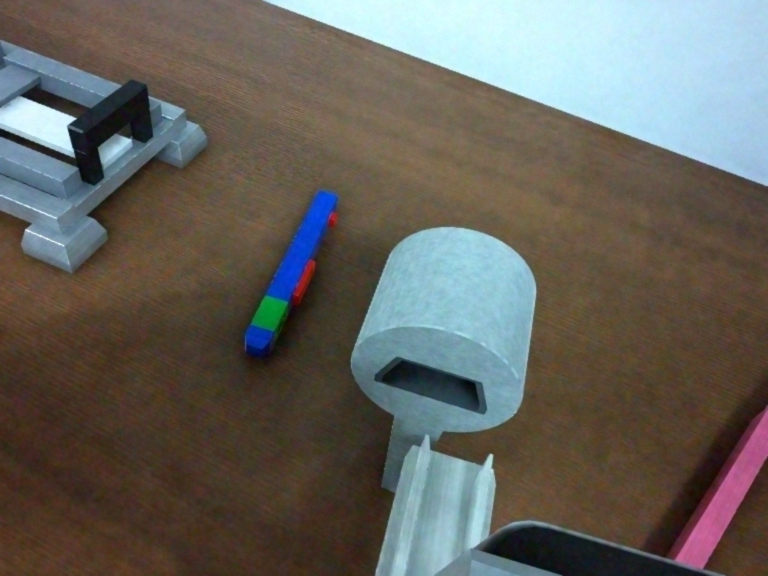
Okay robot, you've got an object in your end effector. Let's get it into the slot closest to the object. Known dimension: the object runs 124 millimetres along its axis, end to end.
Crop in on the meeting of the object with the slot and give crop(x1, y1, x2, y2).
crop(290, 260, 600, 570)
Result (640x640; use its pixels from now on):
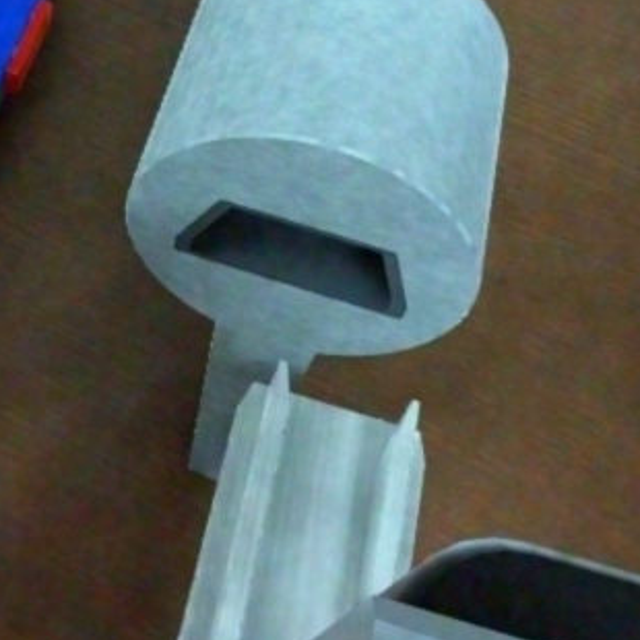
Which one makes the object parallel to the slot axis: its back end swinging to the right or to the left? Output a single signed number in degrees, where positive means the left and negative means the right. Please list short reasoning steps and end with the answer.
Leading end at [341, 397]
30 mm back along its center line: [304, 588]
If it were straight, that would be at [302, 586]
The difference has a component of 2.5 px to the right
At about 7.29 px/mm, that's 2.5 / 7.29 = 0.3 mm
Its back end leans asin(0.3 / 30) = 1° that way, so its leading end points to the left
=> +1
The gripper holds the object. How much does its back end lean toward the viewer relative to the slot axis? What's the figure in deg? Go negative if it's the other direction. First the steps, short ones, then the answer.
Leading end at [341, 397]
30 mm back along its center line: [304, 588]
If it were straight, that would be at [302, 586]
The difference has a component of 1.0 px away from the viewer
At about 2.77 px/mm, that's 1.0 / 2.77 = 0.4 mm
Its back end leans asin(0.4 / 30) = 1° that way, so its leading end points toward the viewer
=> -1
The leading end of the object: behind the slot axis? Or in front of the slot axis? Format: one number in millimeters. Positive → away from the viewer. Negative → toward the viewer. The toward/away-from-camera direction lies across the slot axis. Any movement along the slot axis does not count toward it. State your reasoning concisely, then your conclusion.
Leading end at [341, 397], slot at [296, 256]
Gap along the axis ≈ 12.5 mm
Pushed straight in, it lands at [355, 329]
Its miss has a component of 56.8 px away from the viewer
Scale that way ≈ 3.52 px/mm
Offset = 56.8 / 3.52 = 16.1 mm
=> +16.1
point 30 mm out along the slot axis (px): [252, 431]
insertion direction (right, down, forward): [0.26, -0.70, 0.66]
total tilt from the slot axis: 1°
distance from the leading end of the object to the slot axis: 19.8 mm
